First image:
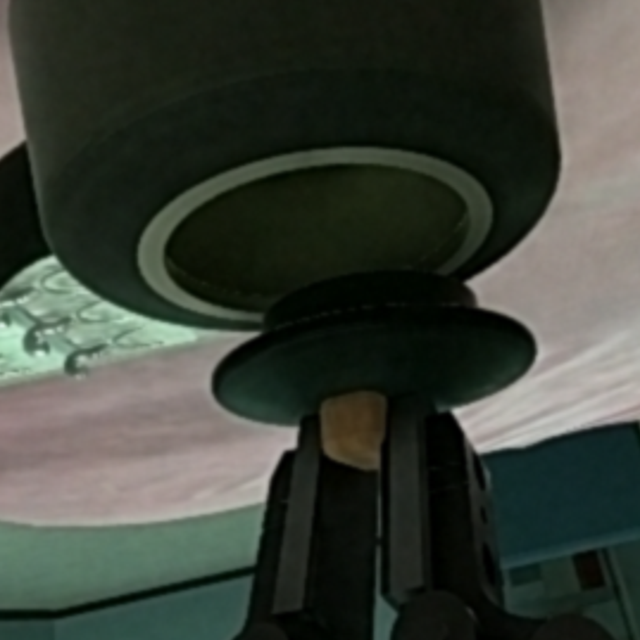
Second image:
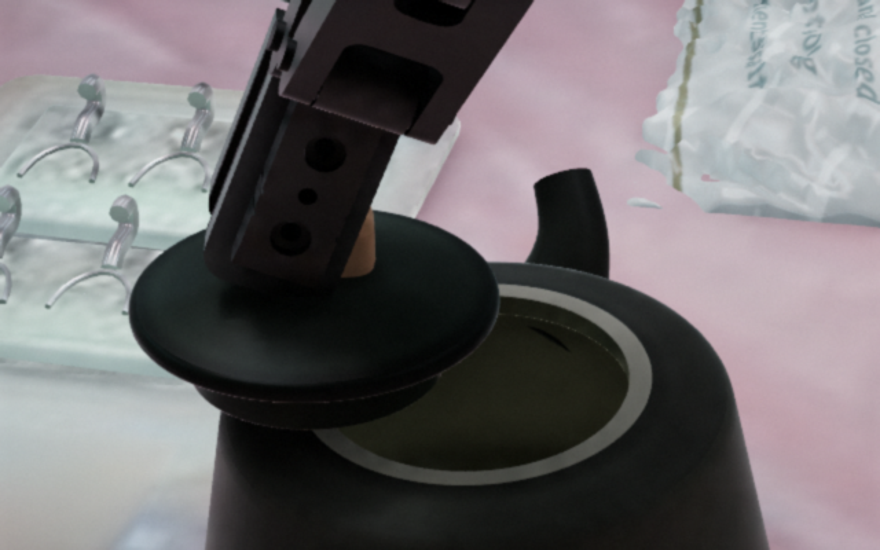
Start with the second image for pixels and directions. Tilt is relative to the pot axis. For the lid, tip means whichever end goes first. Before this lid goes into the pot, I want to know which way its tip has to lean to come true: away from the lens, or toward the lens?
Away from the lens

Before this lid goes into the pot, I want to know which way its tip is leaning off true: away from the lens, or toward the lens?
Toward the lens

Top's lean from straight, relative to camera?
3° away from the camera.

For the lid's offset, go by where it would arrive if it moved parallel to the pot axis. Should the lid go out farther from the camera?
No

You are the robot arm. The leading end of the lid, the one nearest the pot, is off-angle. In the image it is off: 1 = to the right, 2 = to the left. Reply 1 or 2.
2

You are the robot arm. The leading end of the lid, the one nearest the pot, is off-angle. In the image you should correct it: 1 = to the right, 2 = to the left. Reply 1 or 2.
1

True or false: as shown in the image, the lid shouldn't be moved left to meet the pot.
True
